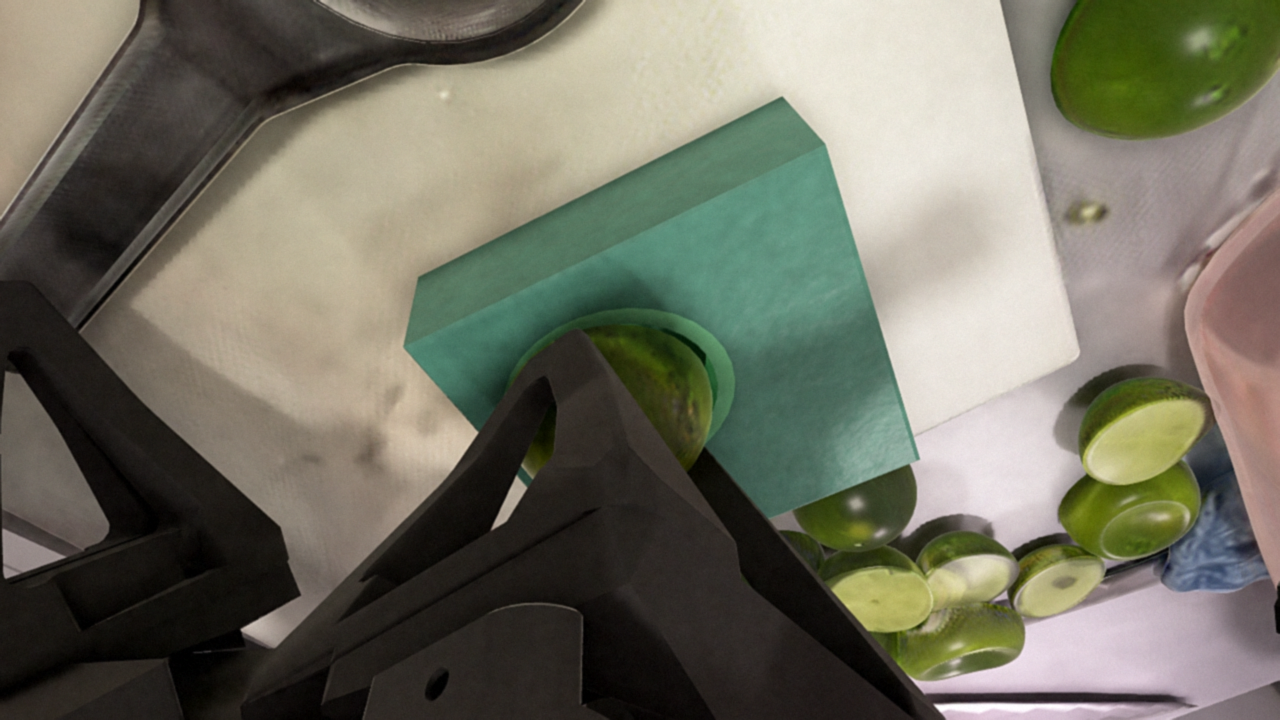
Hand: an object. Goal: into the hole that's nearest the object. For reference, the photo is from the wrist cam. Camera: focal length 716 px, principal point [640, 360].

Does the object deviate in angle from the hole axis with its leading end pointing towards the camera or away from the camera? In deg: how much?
away, 1.0°
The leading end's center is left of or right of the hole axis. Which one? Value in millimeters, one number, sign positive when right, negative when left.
-2.9
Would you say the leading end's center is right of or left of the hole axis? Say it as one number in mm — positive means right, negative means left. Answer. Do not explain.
-2.9
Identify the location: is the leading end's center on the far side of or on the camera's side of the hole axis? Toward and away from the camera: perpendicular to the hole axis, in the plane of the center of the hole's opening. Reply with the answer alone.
camera's side
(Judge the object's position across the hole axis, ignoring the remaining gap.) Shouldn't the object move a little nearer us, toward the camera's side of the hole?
No
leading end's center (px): [609, 406]
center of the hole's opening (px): [621, 402]
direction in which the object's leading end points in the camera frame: [-0.13, -0.59, 0.79]
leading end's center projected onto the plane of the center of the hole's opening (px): [605, 385]
